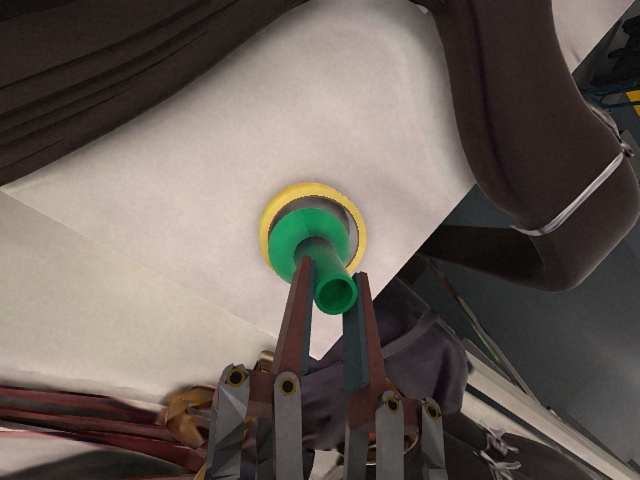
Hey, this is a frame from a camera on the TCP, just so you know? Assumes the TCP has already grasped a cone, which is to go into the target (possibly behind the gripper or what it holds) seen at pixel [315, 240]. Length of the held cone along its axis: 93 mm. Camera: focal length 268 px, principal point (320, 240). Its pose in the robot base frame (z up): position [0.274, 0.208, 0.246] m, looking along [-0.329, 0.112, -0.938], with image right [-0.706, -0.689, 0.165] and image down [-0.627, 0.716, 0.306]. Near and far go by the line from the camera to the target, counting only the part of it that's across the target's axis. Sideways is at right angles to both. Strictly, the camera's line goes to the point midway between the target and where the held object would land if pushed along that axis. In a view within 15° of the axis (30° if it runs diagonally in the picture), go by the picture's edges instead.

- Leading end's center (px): (309, 248)
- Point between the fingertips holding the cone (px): (329, 277)
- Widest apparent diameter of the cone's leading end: 82 px
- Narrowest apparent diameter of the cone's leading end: 77 px
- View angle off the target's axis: 19.9°
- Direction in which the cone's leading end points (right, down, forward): [-0.18, -0.25, 0.95]
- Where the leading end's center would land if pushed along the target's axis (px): (308, 244)

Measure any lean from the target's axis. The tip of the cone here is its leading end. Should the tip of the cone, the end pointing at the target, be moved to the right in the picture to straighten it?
Yes

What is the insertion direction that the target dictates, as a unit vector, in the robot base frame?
[0.00, 0.00, -1.00]

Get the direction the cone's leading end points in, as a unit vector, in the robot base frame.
[-0.03, 0.06, -1.00]

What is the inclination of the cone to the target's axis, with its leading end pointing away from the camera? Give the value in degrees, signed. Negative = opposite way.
2.8

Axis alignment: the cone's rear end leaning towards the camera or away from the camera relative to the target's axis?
Towards

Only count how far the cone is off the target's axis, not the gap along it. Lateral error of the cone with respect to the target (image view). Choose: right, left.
Left
